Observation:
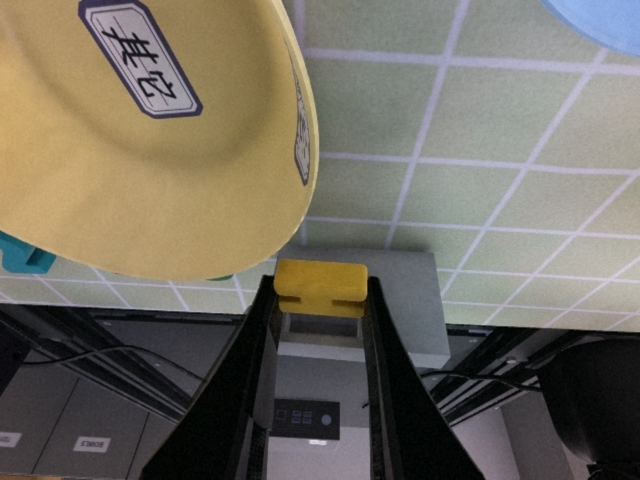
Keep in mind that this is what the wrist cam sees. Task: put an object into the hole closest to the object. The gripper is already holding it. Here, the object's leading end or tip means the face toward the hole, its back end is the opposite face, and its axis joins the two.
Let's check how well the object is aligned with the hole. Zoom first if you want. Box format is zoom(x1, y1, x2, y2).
zoom(260, 230, 420, 390)
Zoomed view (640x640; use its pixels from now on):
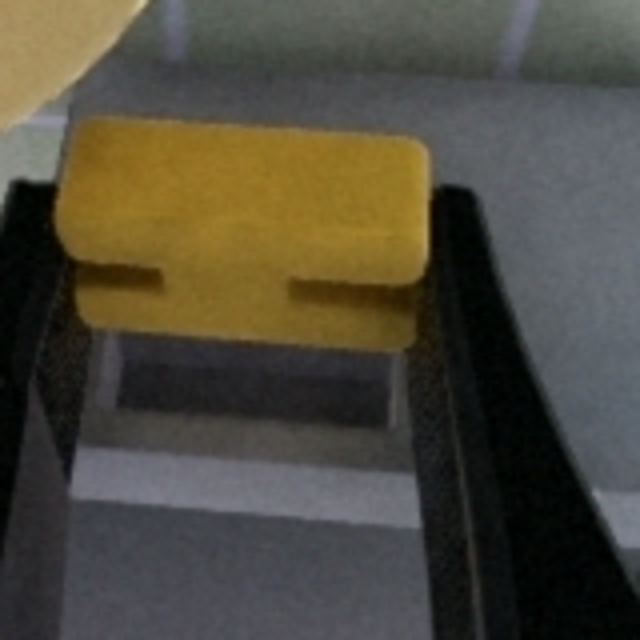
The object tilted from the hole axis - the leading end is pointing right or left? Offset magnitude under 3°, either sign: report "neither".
neither
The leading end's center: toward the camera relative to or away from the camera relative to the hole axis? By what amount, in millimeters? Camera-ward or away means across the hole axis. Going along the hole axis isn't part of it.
1.8 mm toward
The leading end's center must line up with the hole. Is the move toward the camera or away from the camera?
Away
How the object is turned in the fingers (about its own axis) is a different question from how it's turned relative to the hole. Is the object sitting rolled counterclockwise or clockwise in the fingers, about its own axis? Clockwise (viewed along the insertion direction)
Clockwise
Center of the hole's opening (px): (248, 370)
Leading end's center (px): (249, 294)
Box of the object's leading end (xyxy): [81, 237, 411, 356]
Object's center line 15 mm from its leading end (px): (244, 216)
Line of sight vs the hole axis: 24°
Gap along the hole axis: 22.3 mm
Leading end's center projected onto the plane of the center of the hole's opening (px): (253, 384)
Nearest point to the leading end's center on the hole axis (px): (243, 279)
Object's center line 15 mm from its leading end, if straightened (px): (245, 219)
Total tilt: 1°
